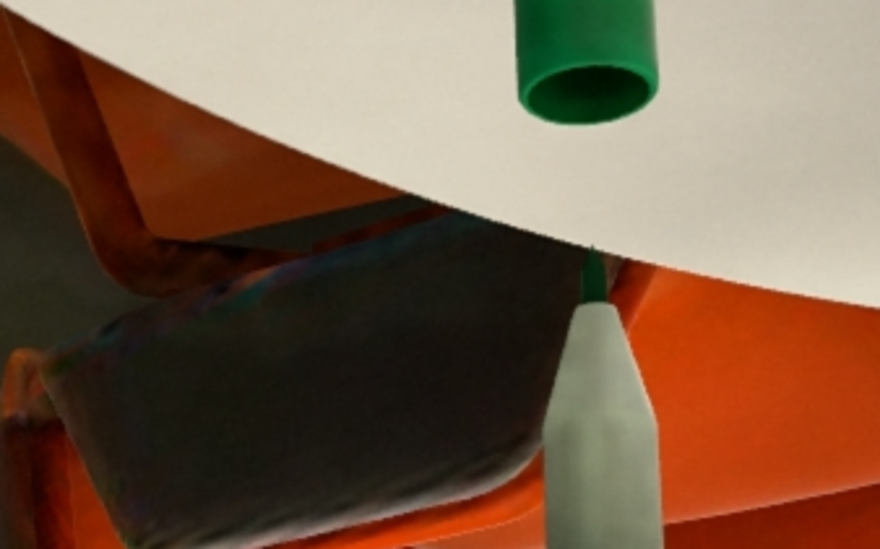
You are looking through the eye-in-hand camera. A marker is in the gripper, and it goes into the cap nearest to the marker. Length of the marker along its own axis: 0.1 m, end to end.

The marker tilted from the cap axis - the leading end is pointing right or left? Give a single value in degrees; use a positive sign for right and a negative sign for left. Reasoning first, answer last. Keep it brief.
Leading end at (592, 243)
20 mm back along its center line: (602, 504)
If it were straight, that would be at (604, 497)
The difference has a component of 2.4 px left
At about 13.96 px/mm, that's 2.4 / 13.96 = 0.2 mm
Its rear end leans asin(0.2 / 20) = 1° that way, so its leading end points right
Answer: 1
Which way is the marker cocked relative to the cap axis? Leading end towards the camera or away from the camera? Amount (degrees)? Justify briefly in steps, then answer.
If it were straight, the marker would be seen about 66° from end-on
It's seen about 71° from end-on
Its rear end leans 71 - 66 = 5° away from the camera, so its leading end points towards the camera
Answer: 5 degrees towards
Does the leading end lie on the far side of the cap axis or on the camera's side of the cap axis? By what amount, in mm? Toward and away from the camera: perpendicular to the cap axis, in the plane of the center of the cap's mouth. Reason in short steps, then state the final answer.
Leading end at (592, 243), cap at (588, 94)
Gap along the axis ≈ 13.3 mm
Pushed straight in, it lands at (584, 83)
Its miss has a component of 11.8 px towards the camera
Scale that way ≈ 6.16 px/mm
Offset = 11.8 / 6.16 = 1.9 mm
Answer: 1.9 mm to the camera's side
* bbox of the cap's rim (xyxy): [527, 65, 649, 123]
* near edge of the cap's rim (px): (587, 65)
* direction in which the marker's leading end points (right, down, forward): [0.00, -0.98, 0.18]
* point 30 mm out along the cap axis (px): (606, 463)
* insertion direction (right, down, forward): [0.01, -0.96, 0.27]
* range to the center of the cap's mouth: 19.3 cm
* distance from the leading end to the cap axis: 1.9 mm
